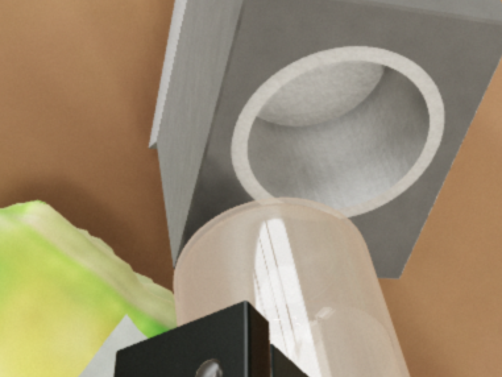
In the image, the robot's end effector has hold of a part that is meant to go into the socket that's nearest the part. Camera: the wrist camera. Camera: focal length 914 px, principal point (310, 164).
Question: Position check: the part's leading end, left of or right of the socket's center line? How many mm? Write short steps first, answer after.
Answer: Leading end at (269, 260), socket at (339, 140)
Gap along the axis ≈ 31.4 mm
Pushed straight in, it lands at (241, 149)
Its miss has a component of 96.3 px left
Scale that way ≈ 4.94 px/mm
Offset = 96.3 / 4.94 = 19.5 mm
So: 19.5 mm left

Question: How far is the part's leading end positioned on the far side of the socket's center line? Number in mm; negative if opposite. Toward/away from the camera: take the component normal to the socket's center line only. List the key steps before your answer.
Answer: Leading end at (269, 260), socket at (339, 140)
Gap along the axis ≈ 31.4 mm
Pushed straight in, it lands at (241, 149)
Its miss has a component of 20.8 px closer to the camera
Scale that way ≈ 3.79 px/mm
Offset = 20.8 / 3.79 = 5.5 mm
So: -5.5

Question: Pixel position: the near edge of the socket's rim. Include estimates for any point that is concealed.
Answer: (320, 66)

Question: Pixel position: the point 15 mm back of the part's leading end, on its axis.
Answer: (283, 326)

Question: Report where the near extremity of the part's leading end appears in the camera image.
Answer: (245, 197)

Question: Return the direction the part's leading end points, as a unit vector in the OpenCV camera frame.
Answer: [-0.19, -0.64, 0.74]

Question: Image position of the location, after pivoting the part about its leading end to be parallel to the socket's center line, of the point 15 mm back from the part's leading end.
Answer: (285, 325)

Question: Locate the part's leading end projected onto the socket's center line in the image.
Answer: (380, 247)
